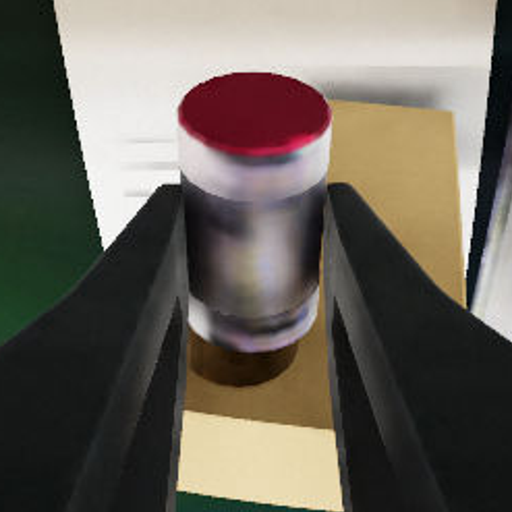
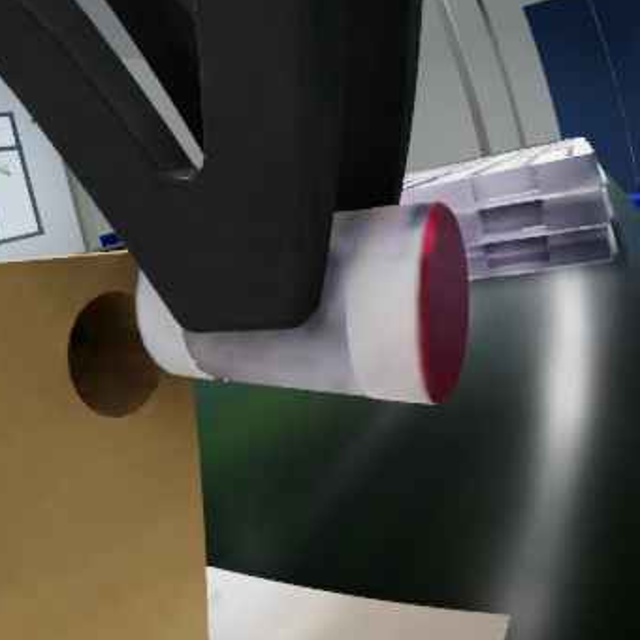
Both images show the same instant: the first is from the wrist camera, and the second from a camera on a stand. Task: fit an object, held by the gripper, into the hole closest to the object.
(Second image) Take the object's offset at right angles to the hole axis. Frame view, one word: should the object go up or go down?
down
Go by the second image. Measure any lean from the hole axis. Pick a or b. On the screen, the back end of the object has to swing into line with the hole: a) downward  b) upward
b
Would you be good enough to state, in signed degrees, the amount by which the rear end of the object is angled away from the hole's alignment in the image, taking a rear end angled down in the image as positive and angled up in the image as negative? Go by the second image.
+5°
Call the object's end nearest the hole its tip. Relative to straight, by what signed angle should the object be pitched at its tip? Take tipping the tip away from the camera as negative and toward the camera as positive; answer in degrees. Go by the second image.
-2°
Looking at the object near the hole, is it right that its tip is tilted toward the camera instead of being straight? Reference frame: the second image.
Yes
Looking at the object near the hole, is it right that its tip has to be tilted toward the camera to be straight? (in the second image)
No
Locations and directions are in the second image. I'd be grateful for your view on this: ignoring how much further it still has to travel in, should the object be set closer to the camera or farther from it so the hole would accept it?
farther
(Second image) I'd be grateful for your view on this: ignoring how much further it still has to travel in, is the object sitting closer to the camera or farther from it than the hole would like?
closer
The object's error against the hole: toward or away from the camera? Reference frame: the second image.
Toward
